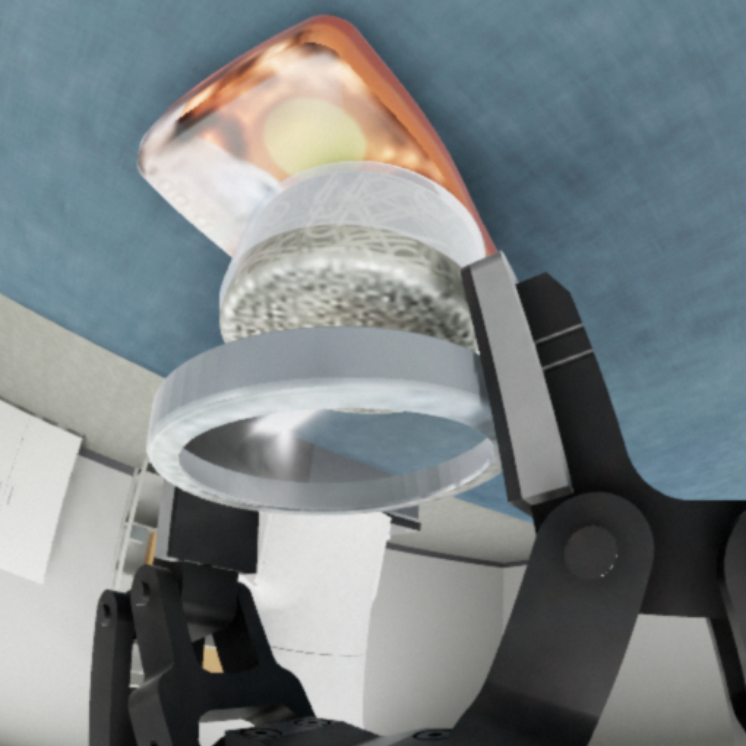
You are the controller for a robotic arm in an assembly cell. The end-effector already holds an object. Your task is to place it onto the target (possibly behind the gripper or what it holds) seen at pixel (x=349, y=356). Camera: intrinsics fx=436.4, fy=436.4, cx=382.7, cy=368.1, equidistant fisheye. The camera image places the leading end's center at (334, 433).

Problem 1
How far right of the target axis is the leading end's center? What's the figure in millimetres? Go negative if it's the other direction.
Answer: -0.9

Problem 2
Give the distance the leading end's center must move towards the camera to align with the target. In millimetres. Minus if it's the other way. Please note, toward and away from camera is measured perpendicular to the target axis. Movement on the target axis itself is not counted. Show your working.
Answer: Leading end at (334, 433), target at (349, 356)
Gap along the axis ≈ 19.7 mm
Pushed straight on, it lands at (347, 342)
Its miss has a component of 13.4 px towards the camera
Scale that way ≈ 2.81 px/mm
Offset = 13.4 / 2.81 = 4.8 mm
Final answer: -4.8

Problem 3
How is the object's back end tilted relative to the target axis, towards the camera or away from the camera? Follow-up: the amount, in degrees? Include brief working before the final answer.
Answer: If it were straight, the object would be seen about 67° from end-on
It's seen about 67° from end-on
Its back end leans 67 - 67 = 0°
Final answer: 0°

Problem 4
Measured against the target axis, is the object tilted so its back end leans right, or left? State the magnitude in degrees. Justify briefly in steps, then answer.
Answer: Leading end at (334, 433)
10 mm back along its center line: (337, 489)
If it were straight, that would be at (327, 488)
The difference has a component of 9.4 px right
At about 6.06 px/mm, that's 9.4 / 6.06 = 1.6 mm
Its back end leans asin(1.6 / 10) = 9° that way, so its leading end points left
Final answer: 9° right
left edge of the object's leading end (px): (161, 431)
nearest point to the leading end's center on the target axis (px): (338, 444)
